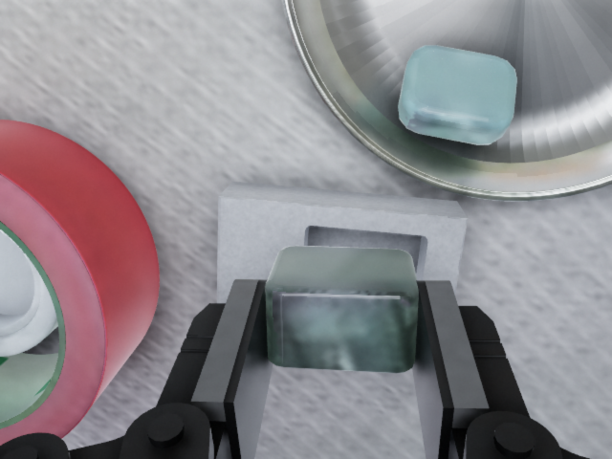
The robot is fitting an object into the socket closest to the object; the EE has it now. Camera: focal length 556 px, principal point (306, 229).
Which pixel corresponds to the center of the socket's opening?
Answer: (362, 268)
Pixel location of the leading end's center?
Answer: (344, 280)
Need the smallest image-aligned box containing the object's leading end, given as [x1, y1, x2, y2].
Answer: [284, 243, 407, 317]
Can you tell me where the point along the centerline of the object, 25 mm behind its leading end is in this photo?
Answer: (340, 332)
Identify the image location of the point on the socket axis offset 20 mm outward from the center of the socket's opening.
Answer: (362, 295)
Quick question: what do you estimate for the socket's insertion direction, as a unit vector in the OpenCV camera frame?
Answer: [0.10, -0.31, 0.95]
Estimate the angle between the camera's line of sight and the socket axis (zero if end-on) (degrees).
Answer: 22°
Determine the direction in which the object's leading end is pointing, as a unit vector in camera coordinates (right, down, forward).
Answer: [0.10, -0.32, 0.94]
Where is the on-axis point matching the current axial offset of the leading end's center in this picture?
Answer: (362, 321)
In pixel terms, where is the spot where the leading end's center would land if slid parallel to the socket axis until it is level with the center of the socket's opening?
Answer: (347, 235)
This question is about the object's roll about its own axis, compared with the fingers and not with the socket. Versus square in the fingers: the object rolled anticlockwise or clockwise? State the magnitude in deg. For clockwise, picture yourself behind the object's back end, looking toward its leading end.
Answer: Clockwise, 1°
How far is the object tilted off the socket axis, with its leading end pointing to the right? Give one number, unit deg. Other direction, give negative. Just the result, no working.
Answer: 0
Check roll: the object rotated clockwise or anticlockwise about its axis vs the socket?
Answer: Anticlockwise
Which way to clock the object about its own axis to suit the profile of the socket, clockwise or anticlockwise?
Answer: Clockwise
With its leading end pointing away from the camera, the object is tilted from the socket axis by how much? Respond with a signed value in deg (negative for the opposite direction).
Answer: -1
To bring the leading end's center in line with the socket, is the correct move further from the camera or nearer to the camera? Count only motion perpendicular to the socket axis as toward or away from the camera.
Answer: Further
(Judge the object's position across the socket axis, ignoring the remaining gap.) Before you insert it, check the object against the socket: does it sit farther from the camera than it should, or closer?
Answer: Closer
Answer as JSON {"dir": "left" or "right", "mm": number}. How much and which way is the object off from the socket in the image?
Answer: {"dir": "left", "mm": 5}
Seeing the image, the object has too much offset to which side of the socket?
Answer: The left
